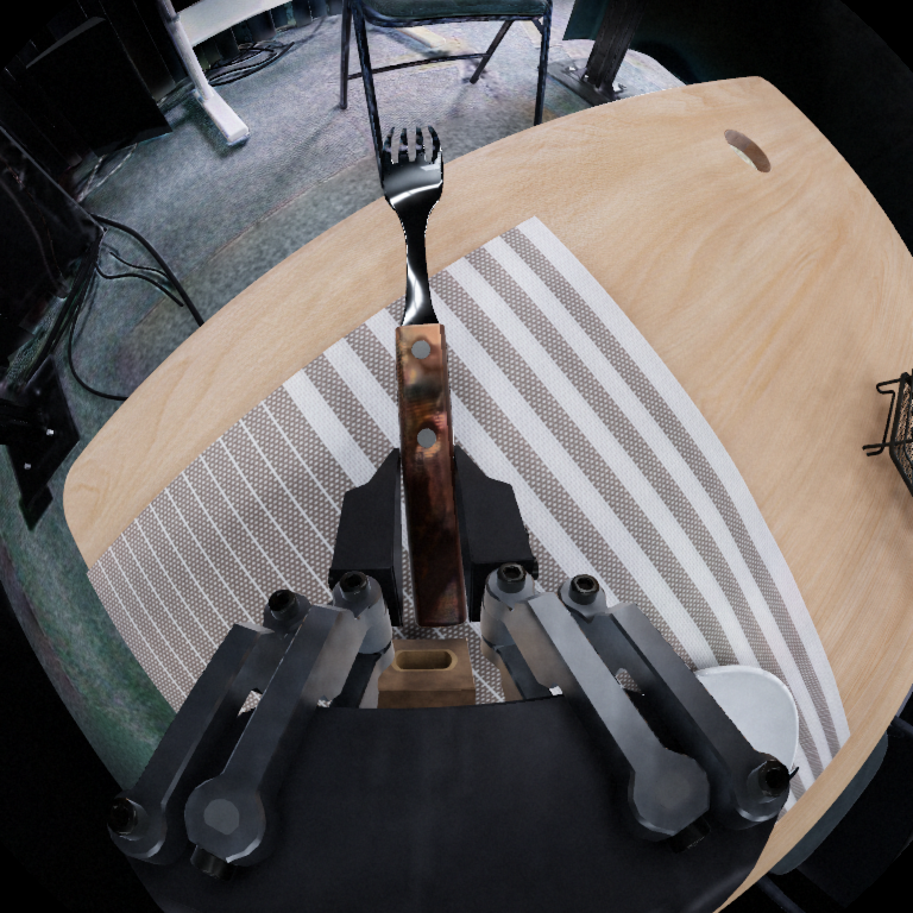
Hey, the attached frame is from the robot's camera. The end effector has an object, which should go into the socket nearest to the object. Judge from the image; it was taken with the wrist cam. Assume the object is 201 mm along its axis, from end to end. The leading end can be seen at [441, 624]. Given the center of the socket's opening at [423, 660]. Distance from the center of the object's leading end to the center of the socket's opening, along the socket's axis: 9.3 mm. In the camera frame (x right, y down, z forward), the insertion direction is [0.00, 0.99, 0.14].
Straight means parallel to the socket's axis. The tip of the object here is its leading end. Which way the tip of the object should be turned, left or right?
It should be turned to the left.

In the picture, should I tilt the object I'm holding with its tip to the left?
Yes

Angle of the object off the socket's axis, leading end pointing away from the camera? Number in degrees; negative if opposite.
-4

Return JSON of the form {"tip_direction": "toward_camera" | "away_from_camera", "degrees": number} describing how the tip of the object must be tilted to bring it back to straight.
{"tip_direction": "away_from_camera", "degrees": 4}

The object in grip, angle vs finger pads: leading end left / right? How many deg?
1 deg right

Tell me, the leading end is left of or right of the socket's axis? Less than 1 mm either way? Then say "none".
right

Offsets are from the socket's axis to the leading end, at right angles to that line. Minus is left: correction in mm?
-6.4 mm

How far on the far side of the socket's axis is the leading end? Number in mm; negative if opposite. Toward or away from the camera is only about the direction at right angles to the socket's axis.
8.4

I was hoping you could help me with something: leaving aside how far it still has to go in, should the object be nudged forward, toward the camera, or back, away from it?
forward
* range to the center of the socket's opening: 14.3 cm
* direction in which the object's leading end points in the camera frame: [0.06, 1.00, 0.07]
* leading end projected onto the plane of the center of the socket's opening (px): [441, 645]
